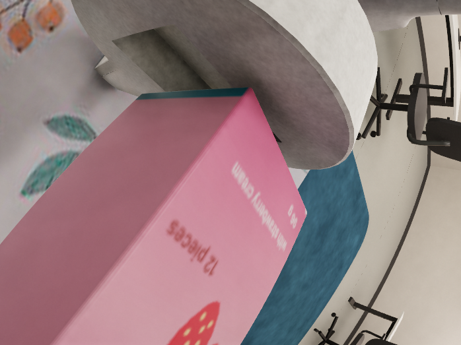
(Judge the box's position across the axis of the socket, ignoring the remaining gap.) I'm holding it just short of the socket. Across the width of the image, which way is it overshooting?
To the right.
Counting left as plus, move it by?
21 mm
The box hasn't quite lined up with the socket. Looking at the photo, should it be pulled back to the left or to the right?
It should be pulled back to the left.
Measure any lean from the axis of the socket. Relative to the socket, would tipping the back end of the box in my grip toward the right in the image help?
Yes
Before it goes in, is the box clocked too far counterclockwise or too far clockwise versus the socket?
clockwise
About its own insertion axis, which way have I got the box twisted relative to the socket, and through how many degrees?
Clockwise, through 2 degrees.
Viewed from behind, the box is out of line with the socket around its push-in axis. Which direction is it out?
Clockwise
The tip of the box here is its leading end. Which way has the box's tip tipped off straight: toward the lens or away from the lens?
Away from the lens, by 19°.
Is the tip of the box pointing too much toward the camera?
No
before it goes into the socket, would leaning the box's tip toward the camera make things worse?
no
